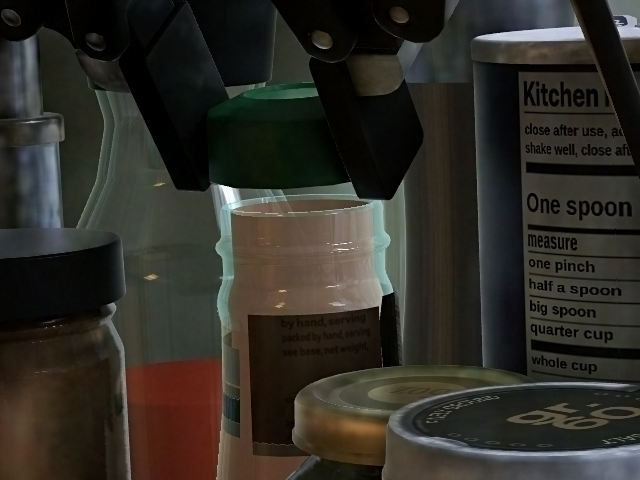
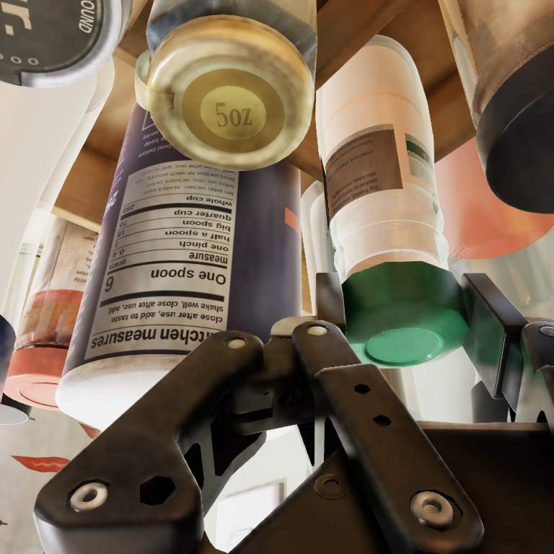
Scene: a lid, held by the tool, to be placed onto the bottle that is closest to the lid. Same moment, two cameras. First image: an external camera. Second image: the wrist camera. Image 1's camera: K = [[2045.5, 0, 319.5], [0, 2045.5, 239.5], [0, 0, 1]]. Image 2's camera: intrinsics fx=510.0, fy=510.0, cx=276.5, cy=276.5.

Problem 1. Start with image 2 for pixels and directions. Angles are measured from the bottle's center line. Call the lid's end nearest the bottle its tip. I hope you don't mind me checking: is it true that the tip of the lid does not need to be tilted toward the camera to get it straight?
No
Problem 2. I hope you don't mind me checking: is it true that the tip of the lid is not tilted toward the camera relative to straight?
Yes
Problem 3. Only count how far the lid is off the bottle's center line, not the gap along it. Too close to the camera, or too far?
Too far.
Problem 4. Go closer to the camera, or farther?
Closer.
